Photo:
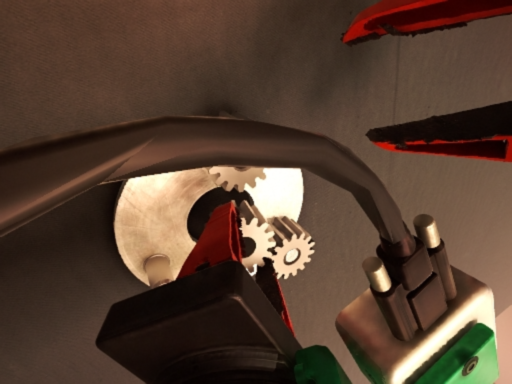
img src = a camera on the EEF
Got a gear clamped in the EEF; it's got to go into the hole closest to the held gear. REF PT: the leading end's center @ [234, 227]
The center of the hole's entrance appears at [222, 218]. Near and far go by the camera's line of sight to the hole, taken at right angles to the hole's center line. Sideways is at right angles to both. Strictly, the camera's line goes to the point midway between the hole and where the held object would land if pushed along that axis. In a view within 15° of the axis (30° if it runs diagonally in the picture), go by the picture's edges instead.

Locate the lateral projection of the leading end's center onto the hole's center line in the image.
[227, 225]

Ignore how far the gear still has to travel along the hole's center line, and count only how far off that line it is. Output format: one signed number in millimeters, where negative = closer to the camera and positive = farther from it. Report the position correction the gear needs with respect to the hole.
-5.2

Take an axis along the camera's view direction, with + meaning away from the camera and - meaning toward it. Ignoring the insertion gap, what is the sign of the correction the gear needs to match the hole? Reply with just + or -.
-

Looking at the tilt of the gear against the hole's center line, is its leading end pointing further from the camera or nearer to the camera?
further

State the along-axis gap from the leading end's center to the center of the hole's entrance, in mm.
9.5

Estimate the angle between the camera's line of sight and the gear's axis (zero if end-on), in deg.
32.1

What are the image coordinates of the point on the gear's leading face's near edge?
[218, 205]

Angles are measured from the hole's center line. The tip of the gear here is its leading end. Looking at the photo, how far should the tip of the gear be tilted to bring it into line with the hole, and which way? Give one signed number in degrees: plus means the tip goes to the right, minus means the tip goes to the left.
-6.3°

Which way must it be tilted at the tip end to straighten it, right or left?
left

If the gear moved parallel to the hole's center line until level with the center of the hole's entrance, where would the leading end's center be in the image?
[229, 220]

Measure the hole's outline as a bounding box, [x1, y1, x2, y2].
[187, 185, 254, 248]

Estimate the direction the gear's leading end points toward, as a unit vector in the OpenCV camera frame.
[-0.29, -0.37, 0.88]

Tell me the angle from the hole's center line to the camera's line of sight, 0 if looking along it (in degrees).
38.0
